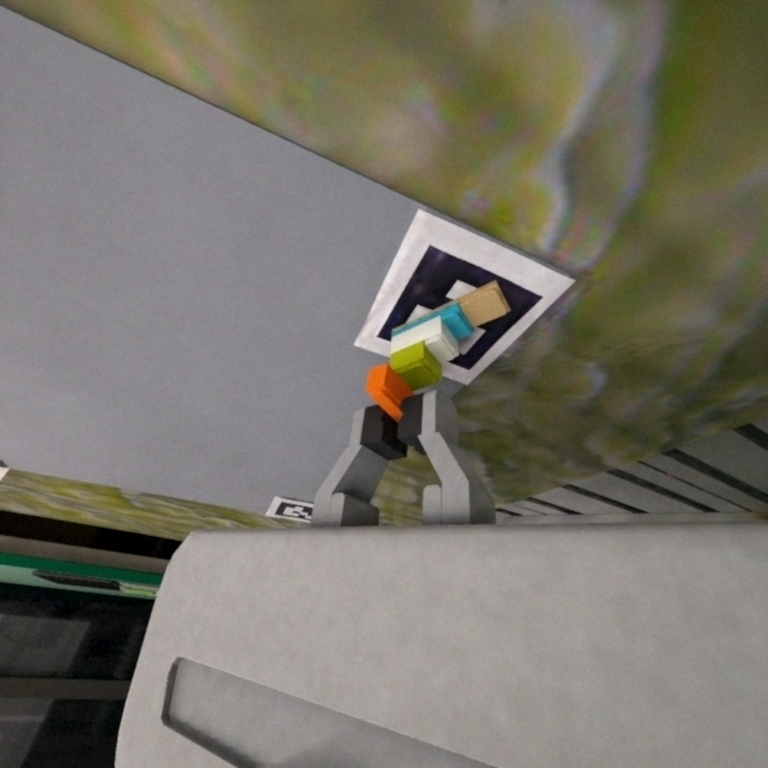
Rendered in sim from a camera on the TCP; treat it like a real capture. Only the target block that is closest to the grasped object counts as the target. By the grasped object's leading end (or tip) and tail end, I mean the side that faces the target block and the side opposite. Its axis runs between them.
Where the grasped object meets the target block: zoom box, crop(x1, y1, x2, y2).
crop(320, 320, 450, 450)
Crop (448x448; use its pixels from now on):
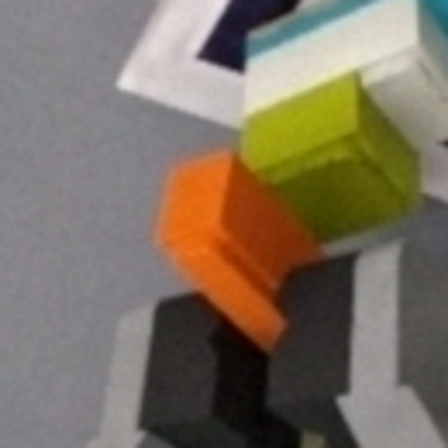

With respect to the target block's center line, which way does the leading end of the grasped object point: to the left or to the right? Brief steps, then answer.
Leading end at (280, 242)
10 mm back along its center line: (269, 317)
If it were straight, that would be at (277, 317)
The difference has a component of 8.1 px to the left
At about 9.34 px/mm, that's 8.1 / 9.34 = 0.9 mm
Its tail end leans asin(0.9 / 10) = 5° that way, so its leading end points to the right
So: Right

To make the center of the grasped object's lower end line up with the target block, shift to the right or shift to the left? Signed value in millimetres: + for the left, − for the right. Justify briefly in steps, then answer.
Leading end at (280, 242), target block at (332, 204)
Gap along the axis ≈ 7.1 mm
Pushed straight on, it lands at (282, 193)
Its miss has a component of 49.7 px to the left
Scale that way ≈ 8.62 px/mm
Offset = 49.7 / 8.62 = 5.8 mm
So: -5.8

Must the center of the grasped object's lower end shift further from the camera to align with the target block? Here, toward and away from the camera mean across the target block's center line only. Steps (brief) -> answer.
Leading end at (280, 242), target block at (332, 204)
Gap along the axis ≈ 7.1 mm
Pushed straight on, it lands at (282, 193)
Its miss has a component of 9.9 px nearer to the camera
Scale that way ≈ 5.4 px/mm
Offset = 9.9 / 5.4 = 1.8 mm
So: Yes

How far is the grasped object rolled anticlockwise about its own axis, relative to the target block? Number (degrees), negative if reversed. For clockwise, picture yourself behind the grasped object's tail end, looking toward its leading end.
-2
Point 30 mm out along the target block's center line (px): (330, 435)
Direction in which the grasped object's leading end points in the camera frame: [0.15, -0.80, 0.59]
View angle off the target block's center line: 51°
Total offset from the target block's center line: 6.0 mm
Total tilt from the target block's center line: 5°
